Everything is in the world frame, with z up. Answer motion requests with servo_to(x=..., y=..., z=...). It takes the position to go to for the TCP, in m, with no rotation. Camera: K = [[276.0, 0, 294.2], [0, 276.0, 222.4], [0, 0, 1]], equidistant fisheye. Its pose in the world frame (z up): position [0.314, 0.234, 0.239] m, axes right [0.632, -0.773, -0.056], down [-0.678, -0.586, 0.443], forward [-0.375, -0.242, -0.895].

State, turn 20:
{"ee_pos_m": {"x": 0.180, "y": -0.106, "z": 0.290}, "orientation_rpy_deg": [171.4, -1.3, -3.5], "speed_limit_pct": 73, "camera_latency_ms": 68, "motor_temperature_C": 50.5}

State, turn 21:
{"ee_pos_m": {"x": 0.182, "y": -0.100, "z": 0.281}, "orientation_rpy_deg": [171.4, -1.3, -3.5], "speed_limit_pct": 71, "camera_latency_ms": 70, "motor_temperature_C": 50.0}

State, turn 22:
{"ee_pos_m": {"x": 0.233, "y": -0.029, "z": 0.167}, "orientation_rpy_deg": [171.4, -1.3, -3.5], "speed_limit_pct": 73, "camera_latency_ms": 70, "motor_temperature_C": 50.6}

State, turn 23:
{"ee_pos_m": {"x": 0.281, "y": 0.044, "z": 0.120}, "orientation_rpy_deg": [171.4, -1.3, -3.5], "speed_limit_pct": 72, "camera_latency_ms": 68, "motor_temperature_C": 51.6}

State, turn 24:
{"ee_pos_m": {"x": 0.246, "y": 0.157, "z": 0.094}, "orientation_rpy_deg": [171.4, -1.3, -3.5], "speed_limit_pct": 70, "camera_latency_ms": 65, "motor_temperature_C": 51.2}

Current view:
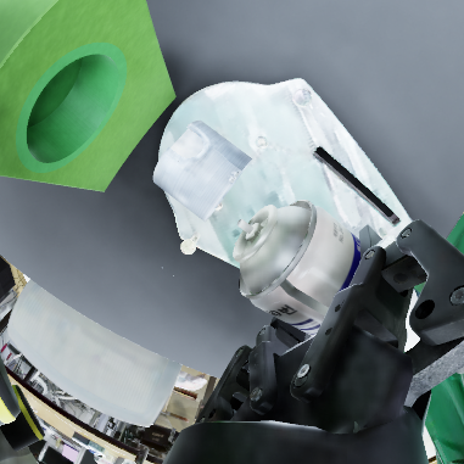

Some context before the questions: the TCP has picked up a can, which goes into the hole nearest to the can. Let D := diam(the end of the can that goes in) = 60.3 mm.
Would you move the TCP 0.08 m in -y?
servo_to(x=0.246, y=0.077, z=0.094)
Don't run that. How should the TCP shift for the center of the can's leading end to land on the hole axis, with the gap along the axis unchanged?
servo_to(x=0.240, y=0.157, z=0.097)
